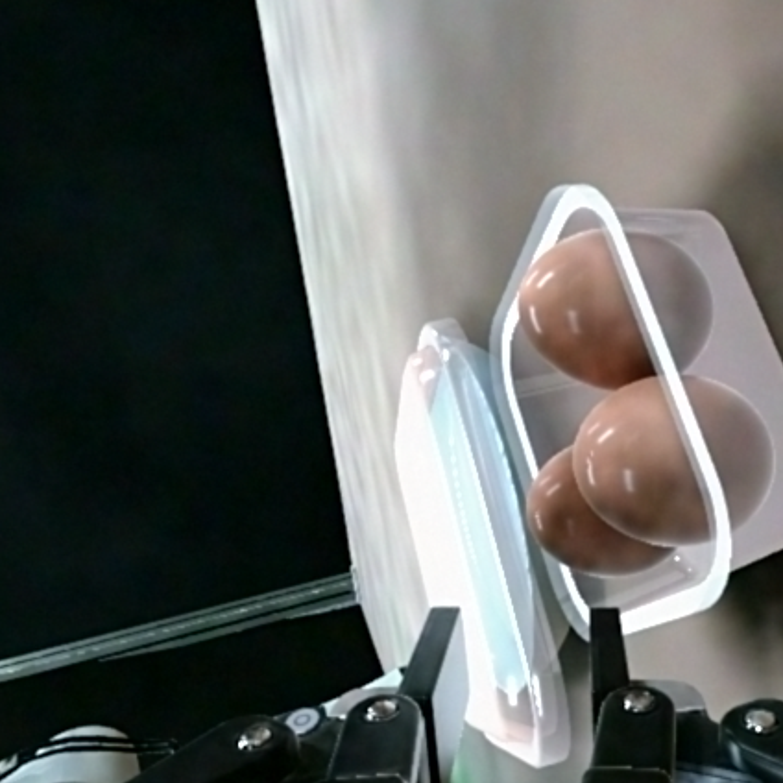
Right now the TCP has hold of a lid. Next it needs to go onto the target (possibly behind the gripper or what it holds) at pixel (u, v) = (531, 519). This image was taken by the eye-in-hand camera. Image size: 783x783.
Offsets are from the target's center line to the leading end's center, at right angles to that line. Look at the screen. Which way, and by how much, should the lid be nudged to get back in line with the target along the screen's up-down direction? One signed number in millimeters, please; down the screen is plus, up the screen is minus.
-3.6 mm
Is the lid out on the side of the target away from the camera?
Yes
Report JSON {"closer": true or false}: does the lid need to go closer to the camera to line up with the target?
{"closer": true}
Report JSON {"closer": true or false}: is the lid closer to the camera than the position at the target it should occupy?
{"closer": false}
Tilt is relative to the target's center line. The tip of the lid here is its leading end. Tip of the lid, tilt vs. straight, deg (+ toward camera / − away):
4°
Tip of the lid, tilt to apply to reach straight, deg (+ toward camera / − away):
-4°
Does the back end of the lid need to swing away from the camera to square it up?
No
